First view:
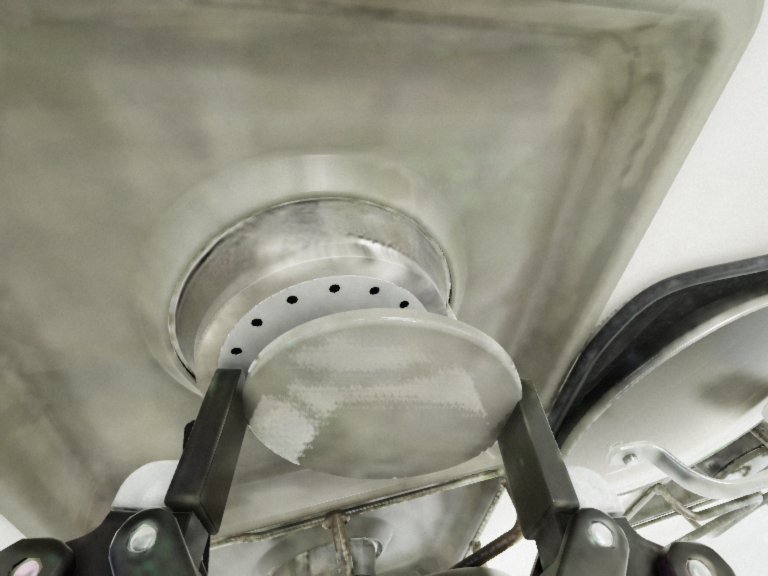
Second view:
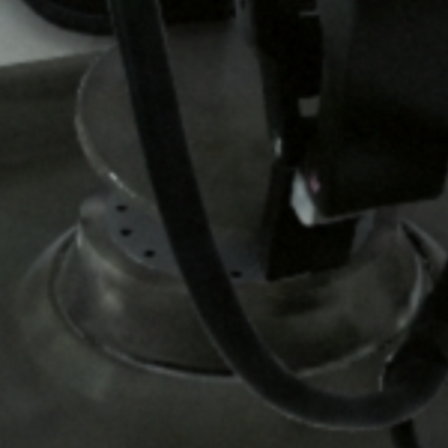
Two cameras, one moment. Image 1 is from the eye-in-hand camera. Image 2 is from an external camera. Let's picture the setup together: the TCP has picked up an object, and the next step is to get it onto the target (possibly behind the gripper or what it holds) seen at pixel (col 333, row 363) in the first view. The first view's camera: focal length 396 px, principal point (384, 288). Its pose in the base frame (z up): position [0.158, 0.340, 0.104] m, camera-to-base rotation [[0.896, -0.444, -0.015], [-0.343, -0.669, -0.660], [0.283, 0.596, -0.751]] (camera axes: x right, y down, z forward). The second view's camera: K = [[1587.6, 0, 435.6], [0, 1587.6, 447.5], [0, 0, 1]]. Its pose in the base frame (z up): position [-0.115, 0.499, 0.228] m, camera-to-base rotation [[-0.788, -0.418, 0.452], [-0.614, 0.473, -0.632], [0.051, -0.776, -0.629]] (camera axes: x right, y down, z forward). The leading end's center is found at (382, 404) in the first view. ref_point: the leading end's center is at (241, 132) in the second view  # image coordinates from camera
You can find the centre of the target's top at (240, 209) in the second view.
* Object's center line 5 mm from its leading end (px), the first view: (382, 419)
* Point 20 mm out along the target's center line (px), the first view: (347, 416)
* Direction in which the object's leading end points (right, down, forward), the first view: [-0.02, -0.65, 0.76]
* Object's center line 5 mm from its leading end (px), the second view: (243, 116)
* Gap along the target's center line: 14.7 mm
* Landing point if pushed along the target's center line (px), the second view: (242, 182)
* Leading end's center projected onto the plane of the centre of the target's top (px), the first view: (370, 368)
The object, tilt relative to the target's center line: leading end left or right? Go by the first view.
Right
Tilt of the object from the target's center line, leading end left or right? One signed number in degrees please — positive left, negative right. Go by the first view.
-15
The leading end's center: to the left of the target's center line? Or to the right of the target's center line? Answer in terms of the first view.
Right
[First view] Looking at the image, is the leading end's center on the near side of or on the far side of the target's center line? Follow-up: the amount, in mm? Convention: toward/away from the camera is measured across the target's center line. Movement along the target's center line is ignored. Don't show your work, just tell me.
7.7 mm to the far side
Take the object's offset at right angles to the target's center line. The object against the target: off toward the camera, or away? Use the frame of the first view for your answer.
away
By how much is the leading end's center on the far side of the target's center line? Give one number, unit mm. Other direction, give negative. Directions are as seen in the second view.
13.2
